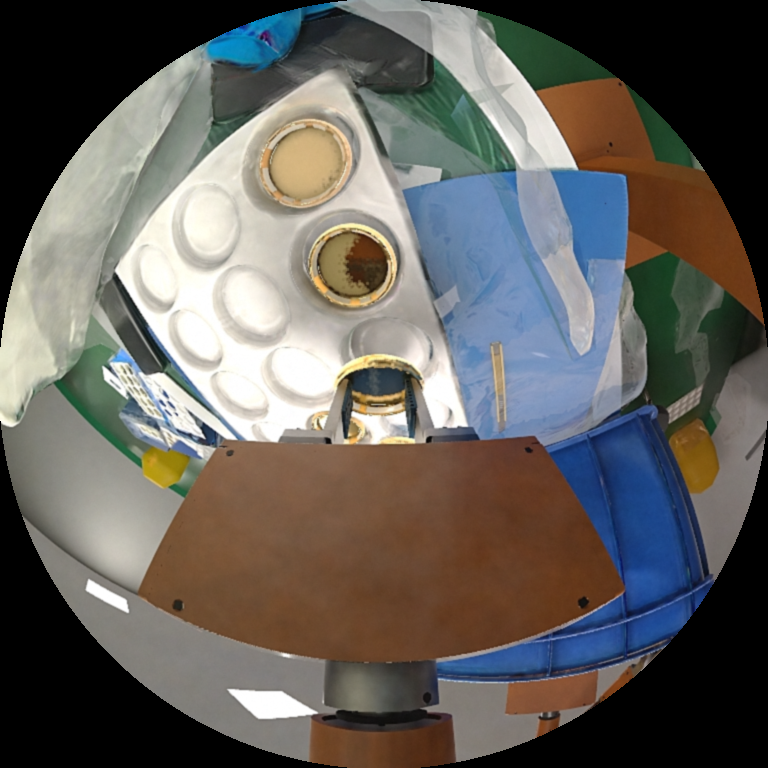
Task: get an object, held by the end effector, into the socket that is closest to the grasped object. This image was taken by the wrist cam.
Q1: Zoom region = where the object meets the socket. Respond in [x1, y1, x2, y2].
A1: [290, 260, 470, 440]
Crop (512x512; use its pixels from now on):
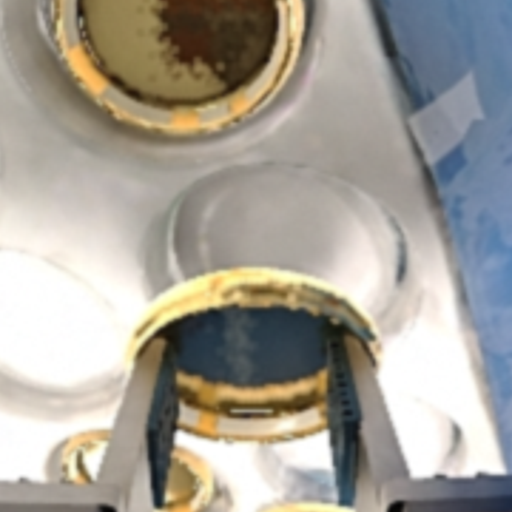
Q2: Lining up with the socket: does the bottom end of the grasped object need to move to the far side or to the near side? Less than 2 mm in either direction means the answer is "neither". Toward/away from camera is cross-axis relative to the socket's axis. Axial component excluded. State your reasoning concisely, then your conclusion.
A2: Leading end at (253, 349), socket at (280, 288)
Gap along the axis ≈ 32.9 mm
Pushed straight in, it lands at (267, 273)
Its miss has a component of 12.3 px to the near side
Scale that way ≈ 2.6 px/mm
Offset = 12.3 / 2.6 = 4.7 mm
So: Far side
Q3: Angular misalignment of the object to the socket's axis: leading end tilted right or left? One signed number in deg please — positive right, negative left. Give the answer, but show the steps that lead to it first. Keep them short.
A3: Leading end at (253, 349)
10 mm back along its center line: (254, 379)
If it were straight, that would be at (248, 375)
The difference has a component of 5.7 px right
At about 3.88 px/mm, that's 5.7 / 3.88 = 1.5 mm
Its tail end leans asin(1.5 / 10) = 9° that way, so its leading end points left
So: -9
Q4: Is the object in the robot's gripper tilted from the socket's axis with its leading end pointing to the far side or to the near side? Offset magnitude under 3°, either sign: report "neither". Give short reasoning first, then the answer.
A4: If it were straight, the object would be seen about 44° from end-on
It's seen about 53° from end-on
Its tail end leans 53 - 44 = 9° to the far side, so its leading end points to the near side
So: Near side
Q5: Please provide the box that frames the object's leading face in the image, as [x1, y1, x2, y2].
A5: [131, 264, 375, 414]
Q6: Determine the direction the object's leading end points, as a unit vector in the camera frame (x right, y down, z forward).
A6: [-0.02, -0.80, 0.60]
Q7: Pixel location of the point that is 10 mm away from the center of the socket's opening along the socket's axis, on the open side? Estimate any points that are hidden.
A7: (277, 309)
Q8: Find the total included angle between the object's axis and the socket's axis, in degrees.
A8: 12
